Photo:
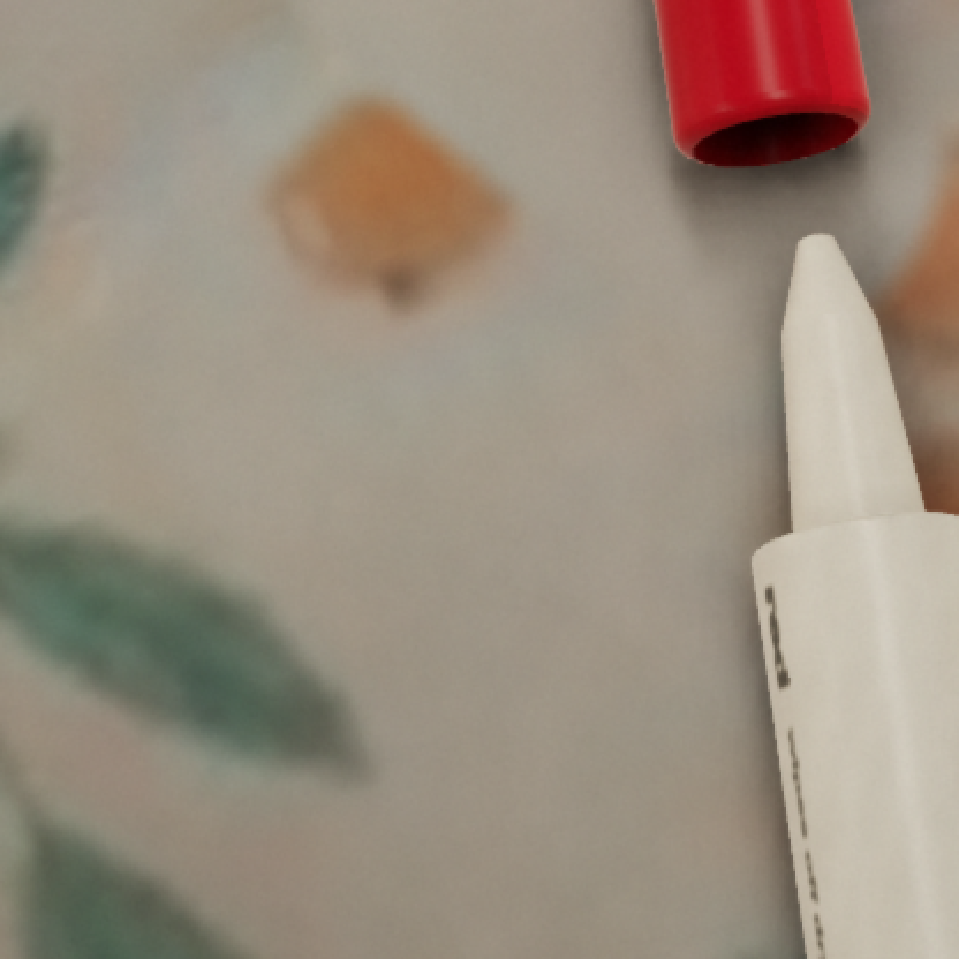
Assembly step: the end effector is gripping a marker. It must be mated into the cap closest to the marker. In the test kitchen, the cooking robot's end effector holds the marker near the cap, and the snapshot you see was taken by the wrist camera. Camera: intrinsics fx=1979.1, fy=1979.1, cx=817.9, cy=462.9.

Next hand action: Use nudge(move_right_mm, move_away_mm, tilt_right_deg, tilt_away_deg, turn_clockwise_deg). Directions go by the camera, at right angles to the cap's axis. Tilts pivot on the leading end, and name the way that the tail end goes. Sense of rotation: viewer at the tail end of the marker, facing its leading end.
nudge(-1.9, -4.2, 1, 8, 0)

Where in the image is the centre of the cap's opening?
(775, 140)

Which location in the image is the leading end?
(815, 239)

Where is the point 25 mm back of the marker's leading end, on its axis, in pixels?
(860, 529)

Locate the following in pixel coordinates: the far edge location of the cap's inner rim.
(779, 162)

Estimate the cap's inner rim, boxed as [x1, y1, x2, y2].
[692, 112, 858, 166]

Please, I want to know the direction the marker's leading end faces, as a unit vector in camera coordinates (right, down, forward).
[-0.14, -0.95, 0.26]

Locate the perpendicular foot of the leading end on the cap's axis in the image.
(790, 231)

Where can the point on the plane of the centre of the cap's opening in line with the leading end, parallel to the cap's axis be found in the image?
(800, 150)

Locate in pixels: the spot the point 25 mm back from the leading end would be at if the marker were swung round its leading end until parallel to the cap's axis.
(865, 535)

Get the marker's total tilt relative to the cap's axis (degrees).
8.4 degrees
